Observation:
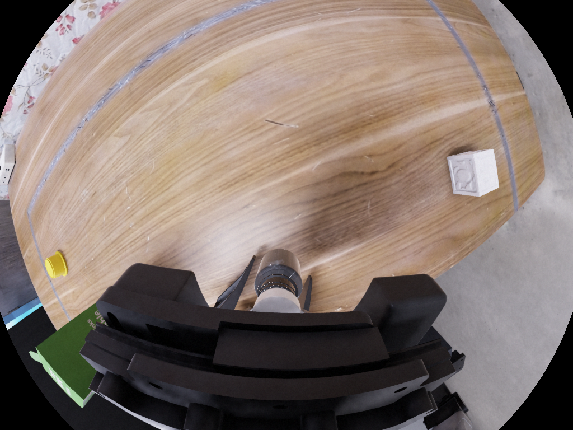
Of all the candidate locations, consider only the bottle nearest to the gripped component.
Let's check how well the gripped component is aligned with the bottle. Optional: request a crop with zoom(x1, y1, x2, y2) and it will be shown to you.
zoom(230, 250, 330, 350)
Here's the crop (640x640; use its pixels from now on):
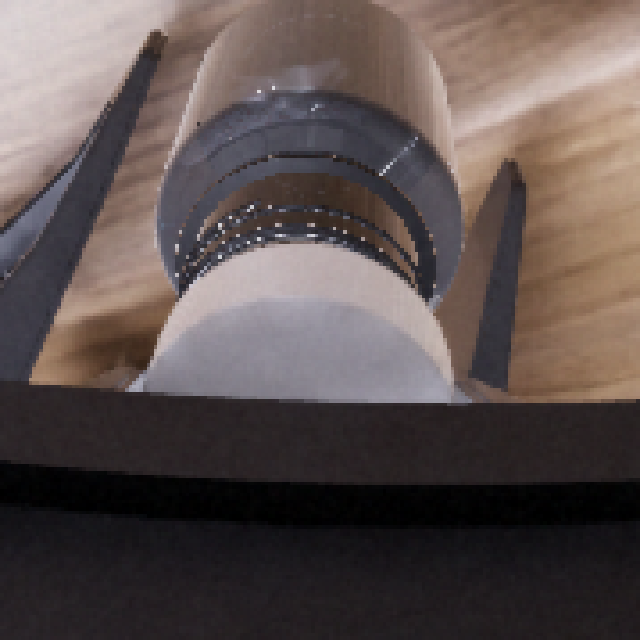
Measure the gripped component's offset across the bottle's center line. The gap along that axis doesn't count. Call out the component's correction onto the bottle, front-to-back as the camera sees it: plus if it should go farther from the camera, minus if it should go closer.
-2.0 mm
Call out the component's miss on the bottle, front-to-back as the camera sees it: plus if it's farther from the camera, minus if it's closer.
+2.0 mm
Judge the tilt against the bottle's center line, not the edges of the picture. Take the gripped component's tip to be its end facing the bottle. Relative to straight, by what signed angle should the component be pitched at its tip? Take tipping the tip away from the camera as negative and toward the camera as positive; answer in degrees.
+10.9°
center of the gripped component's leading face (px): (302,380)
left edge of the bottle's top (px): (171,325)
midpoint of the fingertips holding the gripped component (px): (289,403)
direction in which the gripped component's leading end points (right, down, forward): [0.00, 0.04, 1.00]
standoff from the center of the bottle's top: 6.8 mm
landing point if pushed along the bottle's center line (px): (305,351)
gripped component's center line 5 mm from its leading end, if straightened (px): (300,403)
